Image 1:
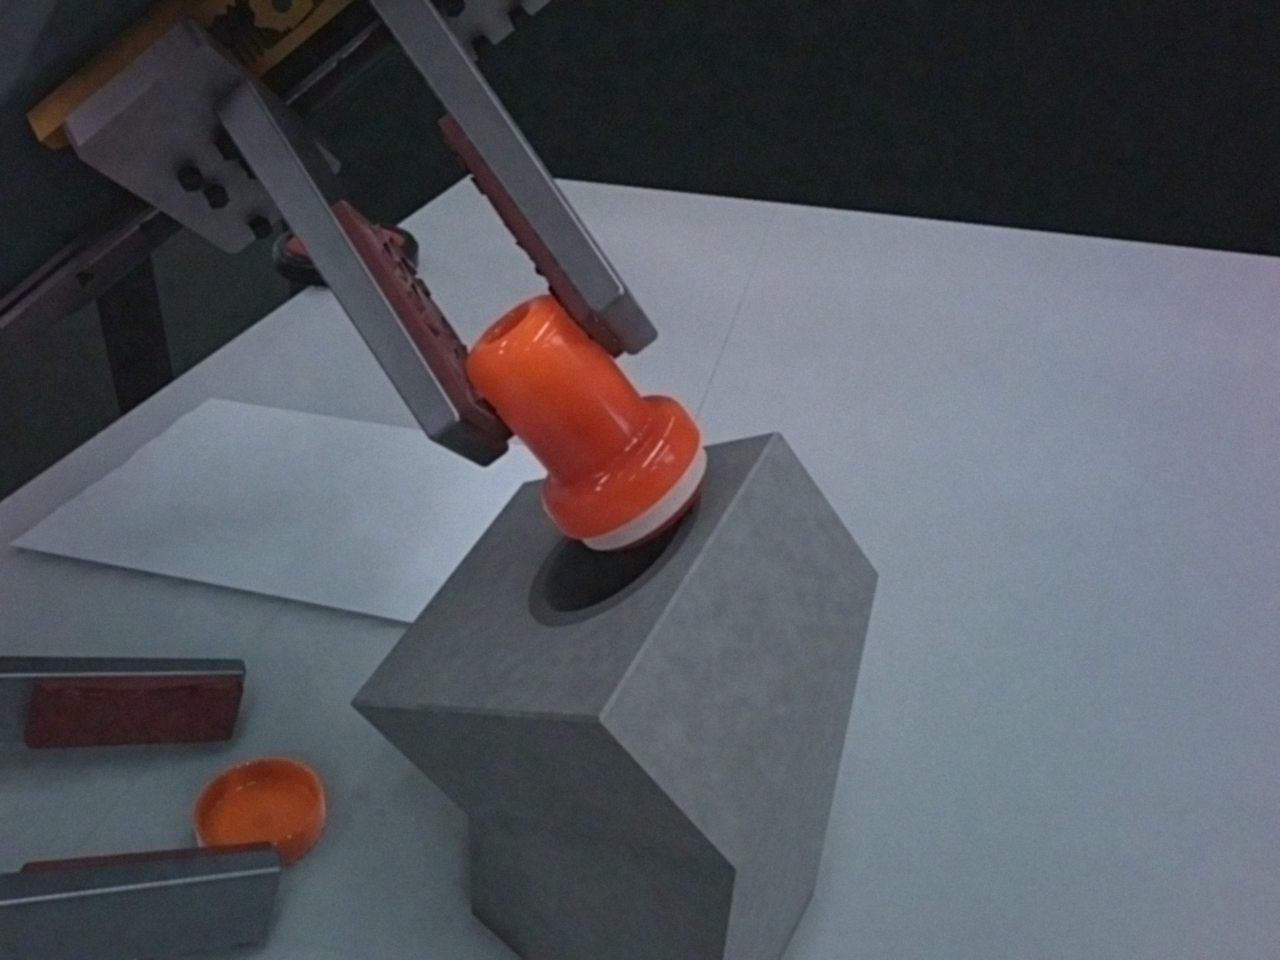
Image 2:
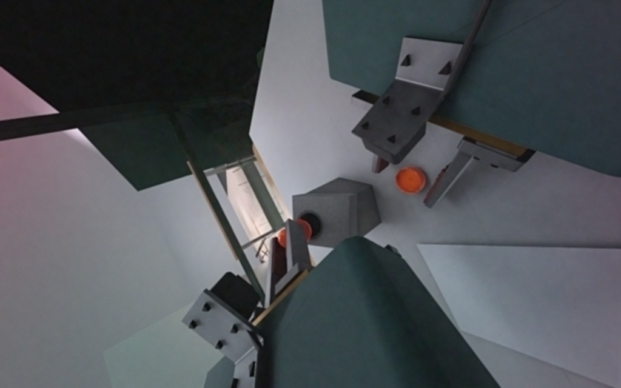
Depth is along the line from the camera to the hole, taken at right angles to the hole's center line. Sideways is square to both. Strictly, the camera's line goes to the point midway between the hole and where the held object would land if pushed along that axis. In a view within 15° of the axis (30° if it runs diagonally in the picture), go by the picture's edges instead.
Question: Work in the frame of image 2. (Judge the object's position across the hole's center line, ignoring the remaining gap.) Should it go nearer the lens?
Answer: Yes

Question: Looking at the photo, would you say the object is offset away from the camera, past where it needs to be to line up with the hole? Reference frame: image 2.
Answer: Yes

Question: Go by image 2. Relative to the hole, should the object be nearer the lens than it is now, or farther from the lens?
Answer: Nearer

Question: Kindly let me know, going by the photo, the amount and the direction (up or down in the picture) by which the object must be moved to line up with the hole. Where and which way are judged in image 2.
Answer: Up, 1.6 mm
